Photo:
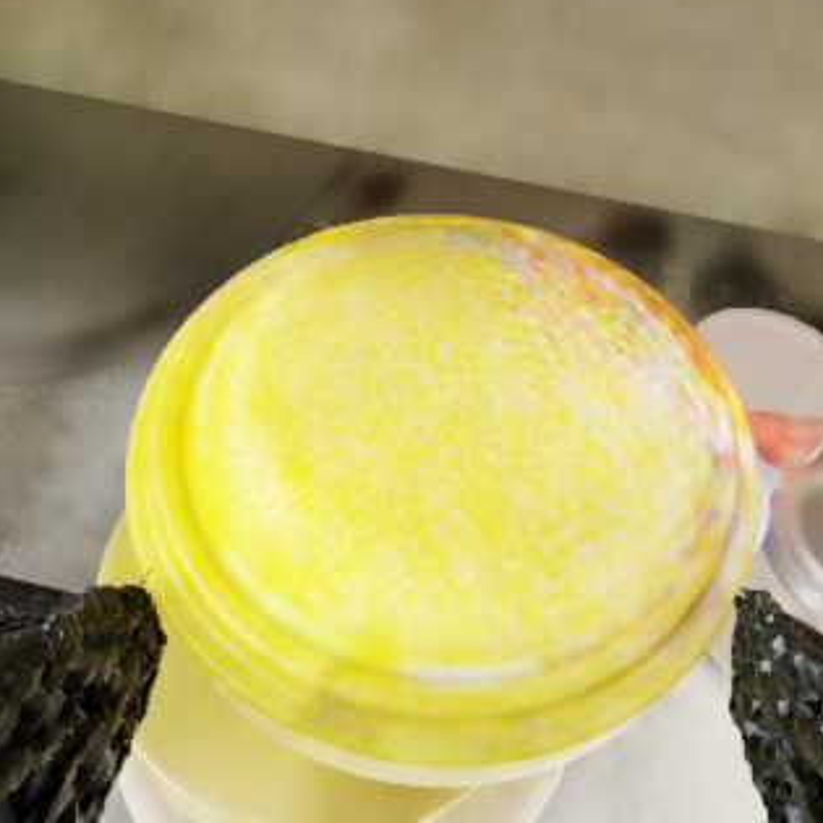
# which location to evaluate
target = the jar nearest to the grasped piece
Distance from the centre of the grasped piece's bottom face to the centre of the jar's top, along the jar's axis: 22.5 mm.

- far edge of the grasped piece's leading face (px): x=421, y=264
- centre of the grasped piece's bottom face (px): x=447, y=450
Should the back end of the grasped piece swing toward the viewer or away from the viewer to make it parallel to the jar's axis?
away
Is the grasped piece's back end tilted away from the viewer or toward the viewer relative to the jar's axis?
toward
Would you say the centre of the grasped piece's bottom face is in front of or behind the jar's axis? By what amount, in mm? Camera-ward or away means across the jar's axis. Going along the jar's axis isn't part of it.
6 mm behind
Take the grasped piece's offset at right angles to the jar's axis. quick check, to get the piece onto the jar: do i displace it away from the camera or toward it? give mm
toward the camera, 6 mm
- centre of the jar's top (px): x=339, y=538
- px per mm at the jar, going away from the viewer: 4.1
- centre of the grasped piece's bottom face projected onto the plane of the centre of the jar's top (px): x=444, y=502
